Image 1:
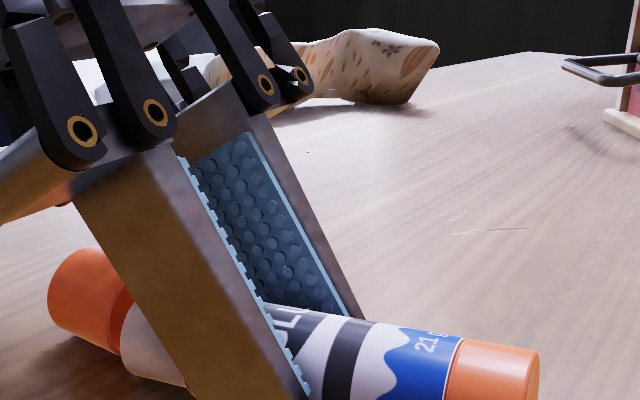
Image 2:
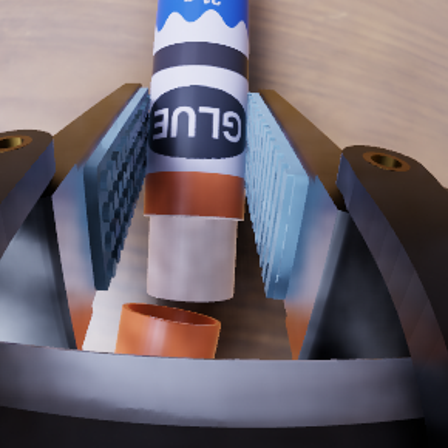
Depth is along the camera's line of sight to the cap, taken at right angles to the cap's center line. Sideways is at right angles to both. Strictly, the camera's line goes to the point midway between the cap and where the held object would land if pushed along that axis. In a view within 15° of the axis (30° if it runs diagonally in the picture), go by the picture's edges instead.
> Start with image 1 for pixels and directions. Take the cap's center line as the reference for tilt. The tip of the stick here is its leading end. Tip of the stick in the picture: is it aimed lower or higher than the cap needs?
lower
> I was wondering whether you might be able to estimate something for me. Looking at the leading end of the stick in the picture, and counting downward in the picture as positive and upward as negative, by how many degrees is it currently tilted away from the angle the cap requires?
+9°
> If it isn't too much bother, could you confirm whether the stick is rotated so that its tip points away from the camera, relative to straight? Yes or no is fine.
No
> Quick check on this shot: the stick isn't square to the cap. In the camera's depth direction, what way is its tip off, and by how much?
Toward the camera, 4°
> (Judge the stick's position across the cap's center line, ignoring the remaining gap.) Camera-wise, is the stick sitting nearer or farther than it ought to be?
nearer
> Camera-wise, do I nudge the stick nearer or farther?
farther
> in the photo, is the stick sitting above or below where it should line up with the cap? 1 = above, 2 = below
2
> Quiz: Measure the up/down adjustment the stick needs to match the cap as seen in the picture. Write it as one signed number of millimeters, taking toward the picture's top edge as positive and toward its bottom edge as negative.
+4.4 mm
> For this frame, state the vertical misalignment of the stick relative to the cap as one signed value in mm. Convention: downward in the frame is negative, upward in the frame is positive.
-4.4 mm
